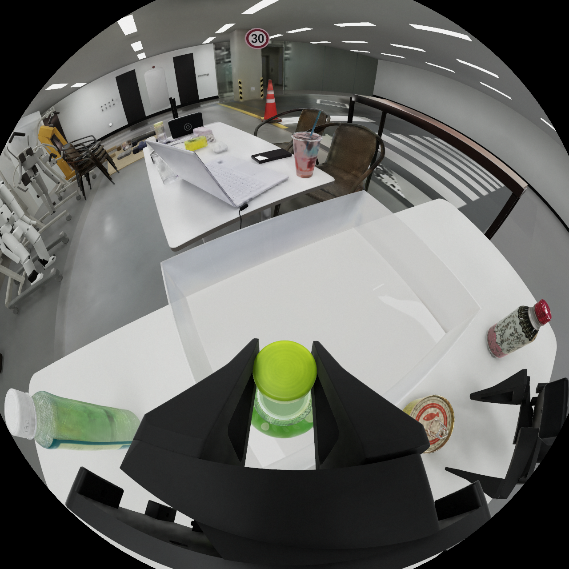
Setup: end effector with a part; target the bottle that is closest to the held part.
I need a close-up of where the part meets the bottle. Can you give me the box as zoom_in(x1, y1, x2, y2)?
zoom_in(210, 290, 370, 450)
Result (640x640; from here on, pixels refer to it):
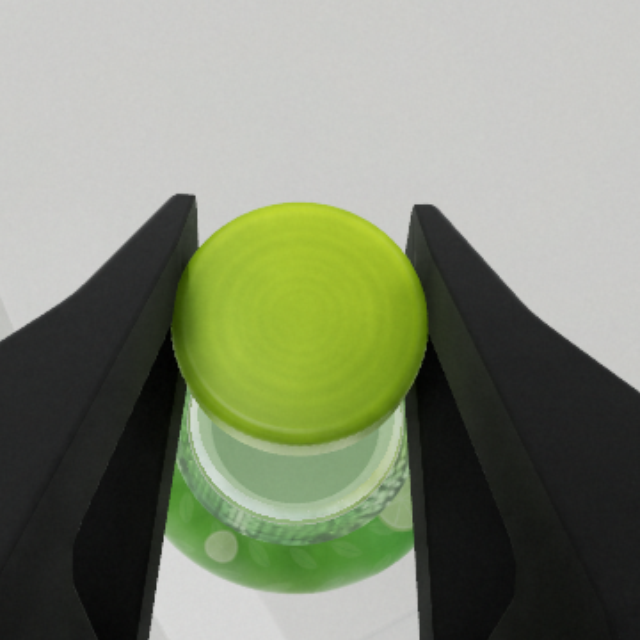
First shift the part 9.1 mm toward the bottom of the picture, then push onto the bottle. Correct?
Not yet. Swing the part's rear end 3° toward the bottom of the picture, pivoting on its leading end. Then make that move, and guide it straight on.
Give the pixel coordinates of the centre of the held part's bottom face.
[299, 338]
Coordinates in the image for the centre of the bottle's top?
[296, 413]
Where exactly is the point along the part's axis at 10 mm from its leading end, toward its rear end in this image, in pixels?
[299, 320]
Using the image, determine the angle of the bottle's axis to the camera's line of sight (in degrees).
4°
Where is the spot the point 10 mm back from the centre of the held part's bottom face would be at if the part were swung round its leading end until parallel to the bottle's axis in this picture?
[299, 325]
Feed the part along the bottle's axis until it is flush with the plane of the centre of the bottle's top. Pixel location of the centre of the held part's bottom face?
[298, 346]
